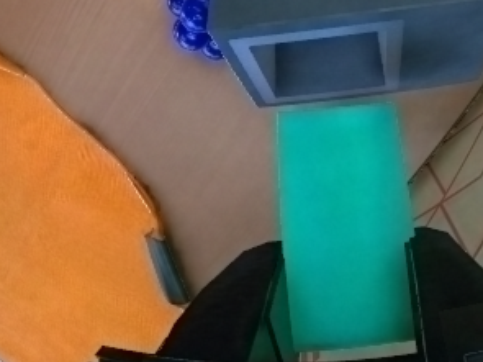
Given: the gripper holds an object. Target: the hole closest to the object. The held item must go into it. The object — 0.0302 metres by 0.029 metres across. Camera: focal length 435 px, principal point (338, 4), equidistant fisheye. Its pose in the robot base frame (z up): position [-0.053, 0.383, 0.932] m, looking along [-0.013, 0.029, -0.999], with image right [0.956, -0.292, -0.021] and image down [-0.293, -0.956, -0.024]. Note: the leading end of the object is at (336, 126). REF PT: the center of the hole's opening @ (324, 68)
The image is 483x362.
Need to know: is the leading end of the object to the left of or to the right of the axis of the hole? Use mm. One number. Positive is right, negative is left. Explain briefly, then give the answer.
Leading end at (336, 126), hole at (324, 68)
Gap along the axis ≈ 16.0 mm
Pushed straight in, it lands at (331, 76)
Its miss has a component of 6.5 px right
Scale that way ≈ 3.39 px/mm
Offset = 6.5 / 3.39 = 1.9 mm
So: 1.9

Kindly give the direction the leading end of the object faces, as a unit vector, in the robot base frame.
[0.14, 0.80, -0.59]

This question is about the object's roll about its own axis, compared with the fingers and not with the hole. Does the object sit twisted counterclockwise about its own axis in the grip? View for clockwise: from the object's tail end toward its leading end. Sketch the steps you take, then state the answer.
Across its leading end, its midline runs from (283, 130) to (388, 122)
Square in the fingers, that would run from (284, 133) to (388, 119)
So it's rolled about 8° clockwise
So: No

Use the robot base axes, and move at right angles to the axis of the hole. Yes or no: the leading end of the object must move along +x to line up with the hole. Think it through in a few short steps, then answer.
Move right ≈ -1.9 mm, along [0.98, -0.21, -0.06]
Move to the far side ≈ -5.9 mm, along [-0.16, -0.53, -0.83]
x: -1.9 × 0.98 + -5.9 × -0.16 = -0.9 mm
So: No

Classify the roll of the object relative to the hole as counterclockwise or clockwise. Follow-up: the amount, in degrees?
5° clockwise

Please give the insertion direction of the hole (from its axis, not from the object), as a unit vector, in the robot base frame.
[0.15, 0.82, -0.55]

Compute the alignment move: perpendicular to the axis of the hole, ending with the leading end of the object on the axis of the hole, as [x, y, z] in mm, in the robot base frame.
[-0.9, 3.5, 5.0]

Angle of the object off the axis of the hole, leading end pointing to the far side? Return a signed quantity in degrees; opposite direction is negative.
3

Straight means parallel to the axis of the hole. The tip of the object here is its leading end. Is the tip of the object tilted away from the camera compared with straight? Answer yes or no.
yes

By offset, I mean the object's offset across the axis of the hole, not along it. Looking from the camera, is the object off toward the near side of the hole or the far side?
Far side

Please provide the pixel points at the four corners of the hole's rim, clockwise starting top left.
(247, 46), (386, 30), (385, 85), (275, 97)

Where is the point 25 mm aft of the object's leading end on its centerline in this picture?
(344, 212)

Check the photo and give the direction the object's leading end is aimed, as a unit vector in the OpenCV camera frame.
[-0.09, -0.79, 0.61]
